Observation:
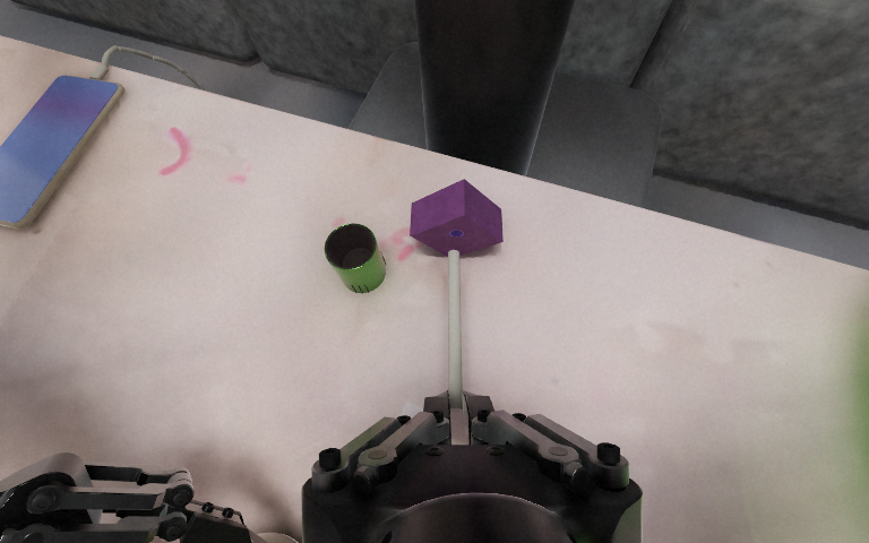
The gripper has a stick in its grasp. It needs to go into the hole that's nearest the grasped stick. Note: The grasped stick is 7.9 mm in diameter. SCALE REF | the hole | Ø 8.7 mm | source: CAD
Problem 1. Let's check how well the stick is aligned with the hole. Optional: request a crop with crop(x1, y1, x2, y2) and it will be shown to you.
crop(400, 210, 520, 330)
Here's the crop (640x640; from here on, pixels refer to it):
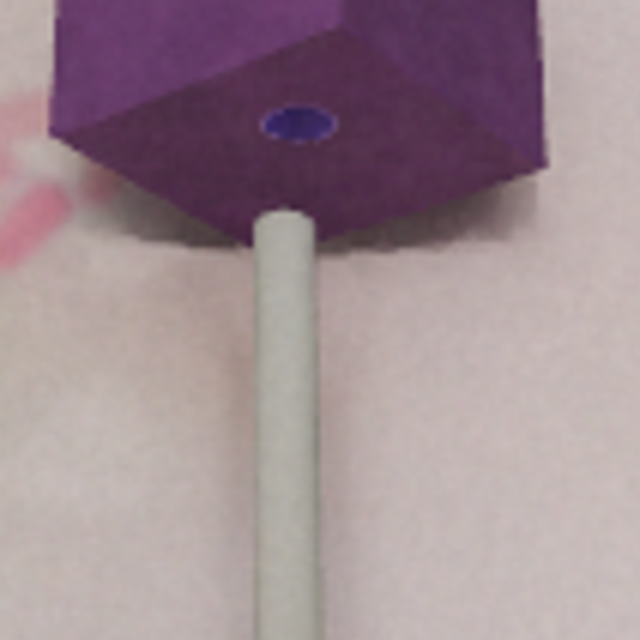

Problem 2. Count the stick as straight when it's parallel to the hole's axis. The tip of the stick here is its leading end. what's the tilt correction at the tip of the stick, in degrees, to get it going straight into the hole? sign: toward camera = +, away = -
+9.3°

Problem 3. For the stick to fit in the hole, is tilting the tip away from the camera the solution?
No

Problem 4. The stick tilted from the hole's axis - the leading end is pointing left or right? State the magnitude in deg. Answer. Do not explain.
0.8° left

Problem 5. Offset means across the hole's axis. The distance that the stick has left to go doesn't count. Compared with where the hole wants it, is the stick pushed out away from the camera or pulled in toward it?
Pushed out

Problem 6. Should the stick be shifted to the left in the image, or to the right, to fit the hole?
It should be shifted to the right.

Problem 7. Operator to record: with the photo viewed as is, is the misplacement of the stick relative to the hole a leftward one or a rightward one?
Leftward
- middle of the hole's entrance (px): (299, 124)
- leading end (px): (284, 225)
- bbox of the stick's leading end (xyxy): [253, 207, 315, 243]
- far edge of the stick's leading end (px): (284, 243)
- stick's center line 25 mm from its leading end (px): (286, 394)
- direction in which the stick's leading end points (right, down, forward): [0.02, -0.84, 0.54]
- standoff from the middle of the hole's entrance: 12.9 mm
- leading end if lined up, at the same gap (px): (299, 214)
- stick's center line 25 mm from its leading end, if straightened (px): (283, 409)
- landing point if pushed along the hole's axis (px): (285, 136)
